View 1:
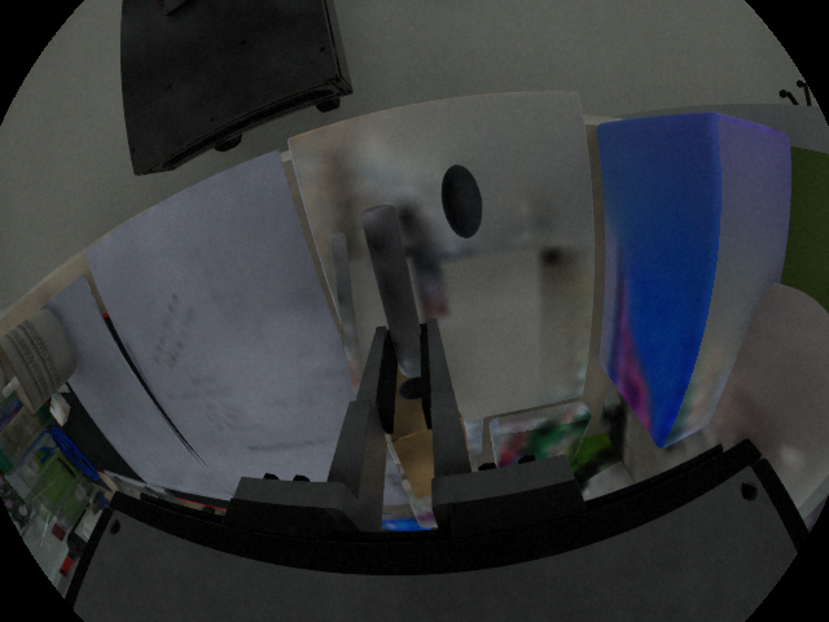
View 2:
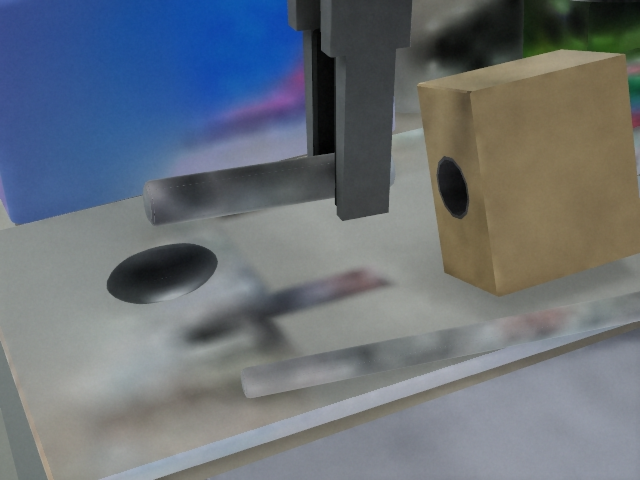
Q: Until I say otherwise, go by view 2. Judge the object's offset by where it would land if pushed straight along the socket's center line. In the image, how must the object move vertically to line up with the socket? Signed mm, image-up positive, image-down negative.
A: -10.2 mm
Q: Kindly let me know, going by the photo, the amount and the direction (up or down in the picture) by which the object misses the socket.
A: Up, 10.2 mm
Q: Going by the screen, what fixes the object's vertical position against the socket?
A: Bring it lower
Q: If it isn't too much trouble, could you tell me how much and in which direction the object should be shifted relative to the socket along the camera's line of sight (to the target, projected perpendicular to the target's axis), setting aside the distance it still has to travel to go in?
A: 2.0 mm away from the camera
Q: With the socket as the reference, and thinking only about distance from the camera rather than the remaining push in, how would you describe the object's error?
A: Closer to the camera than the target
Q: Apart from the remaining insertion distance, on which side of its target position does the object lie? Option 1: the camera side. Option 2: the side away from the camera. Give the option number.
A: 1
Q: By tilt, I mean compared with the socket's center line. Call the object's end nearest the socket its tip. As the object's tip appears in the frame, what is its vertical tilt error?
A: Tip tilted down
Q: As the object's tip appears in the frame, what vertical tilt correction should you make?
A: Tip tilted up
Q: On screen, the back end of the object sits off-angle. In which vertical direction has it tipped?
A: Up
